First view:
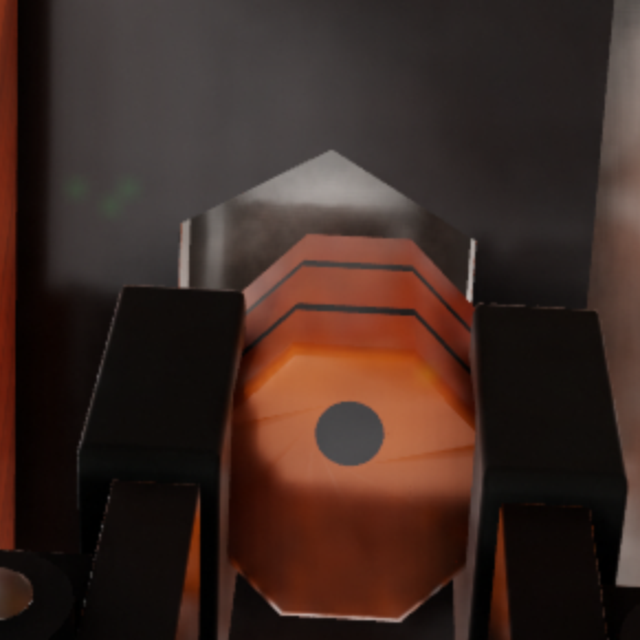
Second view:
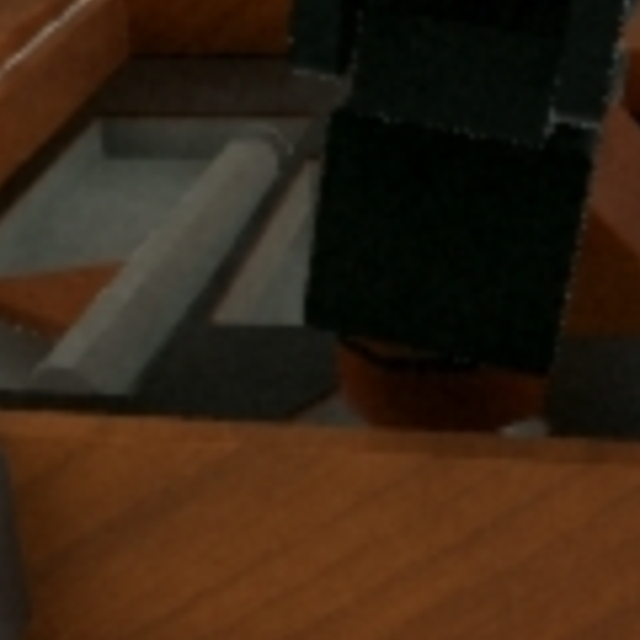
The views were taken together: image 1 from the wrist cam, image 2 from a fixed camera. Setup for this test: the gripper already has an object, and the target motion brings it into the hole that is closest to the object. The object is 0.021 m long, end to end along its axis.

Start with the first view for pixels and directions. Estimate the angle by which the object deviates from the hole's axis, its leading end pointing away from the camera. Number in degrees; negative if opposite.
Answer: 0
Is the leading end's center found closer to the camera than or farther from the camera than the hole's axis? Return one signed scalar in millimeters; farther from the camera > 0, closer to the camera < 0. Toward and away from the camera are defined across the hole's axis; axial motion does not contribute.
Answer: +1.9
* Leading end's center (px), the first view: (353, 352)
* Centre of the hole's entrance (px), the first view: (324, 314)
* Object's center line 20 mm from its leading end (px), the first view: (347, 481)
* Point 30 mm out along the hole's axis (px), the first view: (297, 519)
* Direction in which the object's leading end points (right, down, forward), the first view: [0.05, -0.26, 0.96]
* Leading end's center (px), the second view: (446, 398)
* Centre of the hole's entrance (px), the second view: (417, 421)
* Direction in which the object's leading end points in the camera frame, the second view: [0.12, 0.94, 0.33]
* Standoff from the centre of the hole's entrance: 1.0 mm
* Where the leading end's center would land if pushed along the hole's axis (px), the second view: (446, 410)
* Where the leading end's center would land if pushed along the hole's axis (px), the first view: (353, 346)
